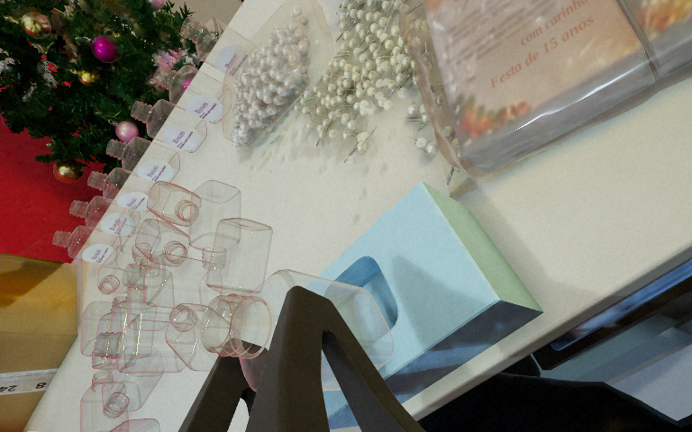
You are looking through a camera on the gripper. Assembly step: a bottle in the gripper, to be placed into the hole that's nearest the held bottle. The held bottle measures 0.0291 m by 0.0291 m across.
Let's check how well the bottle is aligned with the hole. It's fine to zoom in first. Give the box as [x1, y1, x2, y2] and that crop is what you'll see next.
[130, 112, 450, 432]
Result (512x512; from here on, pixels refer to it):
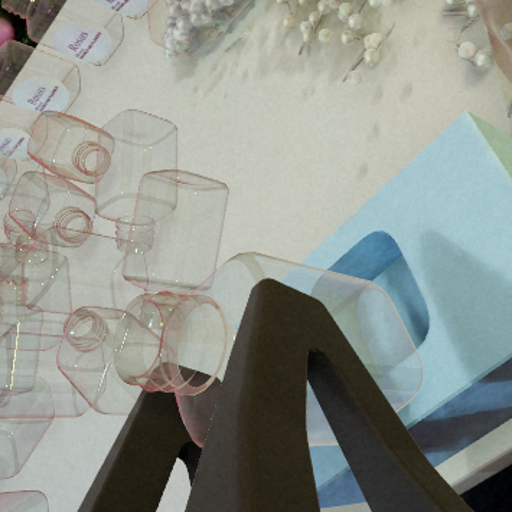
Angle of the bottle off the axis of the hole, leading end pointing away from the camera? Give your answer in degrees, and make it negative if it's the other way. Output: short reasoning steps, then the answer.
Leading end at (363, 361)
50 mm back along its center line: (184, 342)
If it were straight, that would be at (172, 345)
The difference has a component of 10.6 px nearer to the camera
At about 3.31 px/mm, that's 10.6 / 3.31 = 3.2 mm
Its tail end leans asin(3.2 / 50) = 4° that way, so its leading end points further from the camera
=> 4
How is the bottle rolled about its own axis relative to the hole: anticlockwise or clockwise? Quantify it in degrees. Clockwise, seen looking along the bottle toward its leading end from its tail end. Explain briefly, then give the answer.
Across its leading end, its midline runs from (340, 310) to (389, 419)
Matched to the hole, that would run from (342, 308) to (388, 420)
So it's rolled about 2° anticlockwise
=> anticlockwise, 2°
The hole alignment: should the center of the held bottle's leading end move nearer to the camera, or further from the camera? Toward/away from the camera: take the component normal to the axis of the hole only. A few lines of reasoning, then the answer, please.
Leading end at (363, 361), hole at (364, 310)
Gap along the axis ≈ 1.3 mm
Pushed straight in, it lands at (367, 361)
Its miss has a component of 8.9 px nearer to the camera
Scale that way ≈ 3.29 px/mm
Offset = 8.9 / 3.29 = 2.7 mm
=> further
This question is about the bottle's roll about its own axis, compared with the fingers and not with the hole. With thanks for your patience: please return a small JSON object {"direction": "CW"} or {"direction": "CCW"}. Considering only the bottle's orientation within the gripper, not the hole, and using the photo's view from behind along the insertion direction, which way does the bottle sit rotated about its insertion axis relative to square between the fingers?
{"direction": "CCW"}
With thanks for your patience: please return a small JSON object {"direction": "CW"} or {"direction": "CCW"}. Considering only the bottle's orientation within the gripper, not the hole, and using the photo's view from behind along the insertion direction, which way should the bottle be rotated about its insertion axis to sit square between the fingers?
{"direction": "CW"}
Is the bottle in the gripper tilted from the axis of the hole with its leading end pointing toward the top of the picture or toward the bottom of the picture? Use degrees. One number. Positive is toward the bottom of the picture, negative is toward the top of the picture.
1
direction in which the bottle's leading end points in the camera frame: [0.63, 0.28, 0.73]
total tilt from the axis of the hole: 4°
